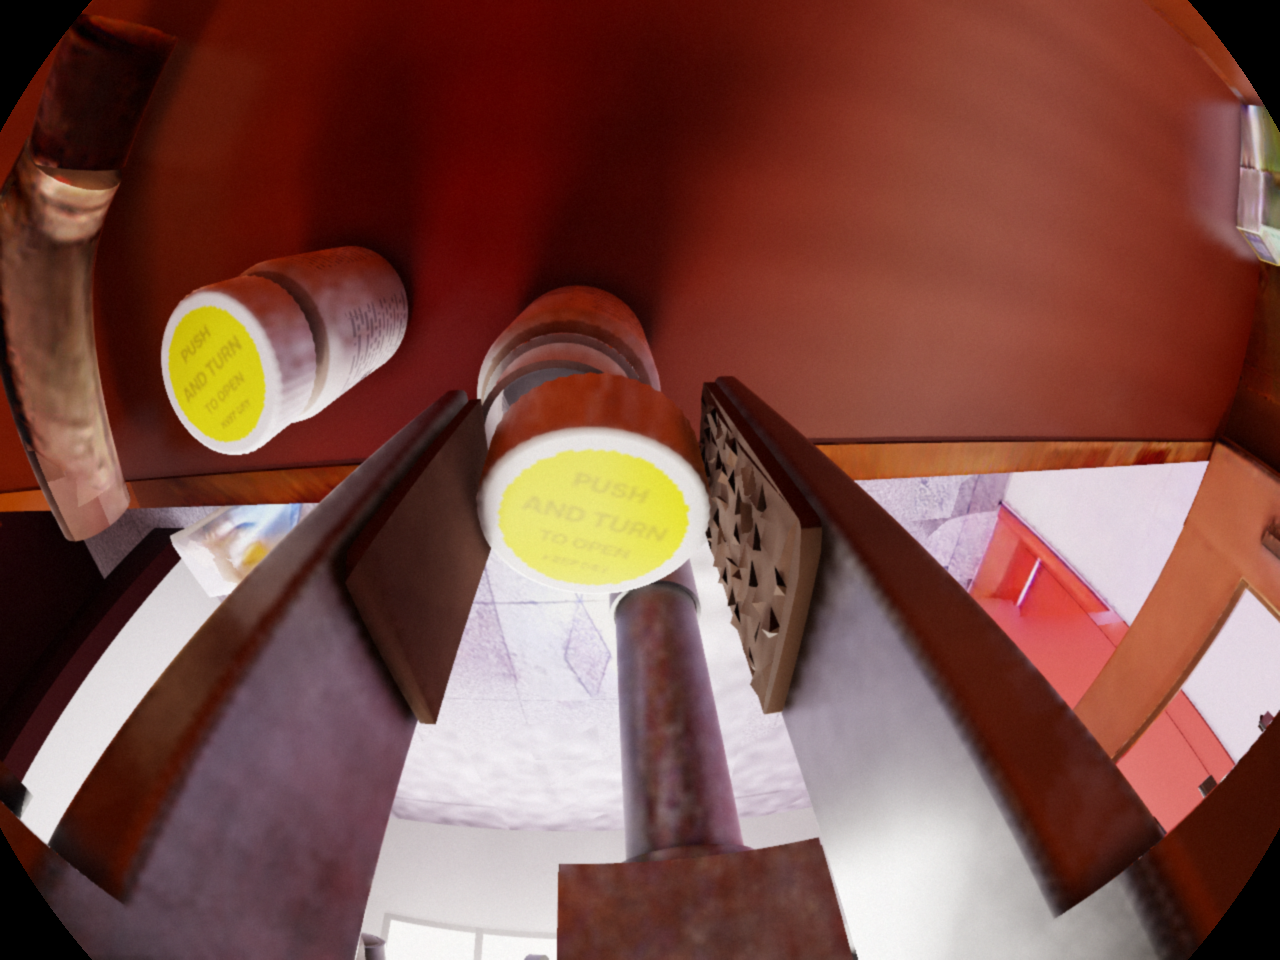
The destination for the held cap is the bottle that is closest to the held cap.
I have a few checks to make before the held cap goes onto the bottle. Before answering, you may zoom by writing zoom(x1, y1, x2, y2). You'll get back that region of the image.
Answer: zoom(420, 250, 780, 610)
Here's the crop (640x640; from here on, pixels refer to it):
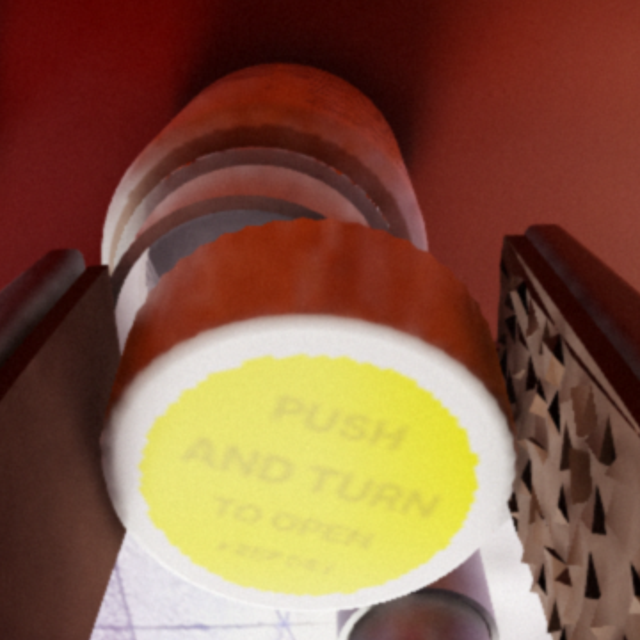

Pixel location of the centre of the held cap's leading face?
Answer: (310, 384)

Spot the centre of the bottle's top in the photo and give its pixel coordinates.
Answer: (247, 341)

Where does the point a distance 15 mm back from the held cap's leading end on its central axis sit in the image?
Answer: (308, 491)

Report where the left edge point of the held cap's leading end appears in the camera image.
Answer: (124, 366)

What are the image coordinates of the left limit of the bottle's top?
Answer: (98, 325)

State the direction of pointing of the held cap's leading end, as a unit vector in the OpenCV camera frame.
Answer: [-0.06, -0.64, 0.76]

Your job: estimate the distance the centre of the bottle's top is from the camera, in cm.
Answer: 9.2 cm

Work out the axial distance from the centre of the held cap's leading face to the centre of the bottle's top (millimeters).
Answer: 4 mm

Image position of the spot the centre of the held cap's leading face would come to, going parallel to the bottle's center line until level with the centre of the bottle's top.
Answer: (310, 367)

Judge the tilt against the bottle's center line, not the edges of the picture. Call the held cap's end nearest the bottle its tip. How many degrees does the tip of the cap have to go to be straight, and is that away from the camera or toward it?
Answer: 11.4°, away from the camera

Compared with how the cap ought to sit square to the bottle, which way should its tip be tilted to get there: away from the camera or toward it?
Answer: Away from the camera

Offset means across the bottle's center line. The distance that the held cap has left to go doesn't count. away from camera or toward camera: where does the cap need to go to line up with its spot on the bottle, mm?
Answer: toward camera, 2 mm

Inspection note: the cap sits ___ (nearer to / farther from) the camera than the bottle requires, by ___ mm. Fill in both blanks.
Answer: Farther from, 2 mm

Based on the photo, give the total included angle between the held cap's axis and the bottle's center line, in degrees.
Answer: 11.5°
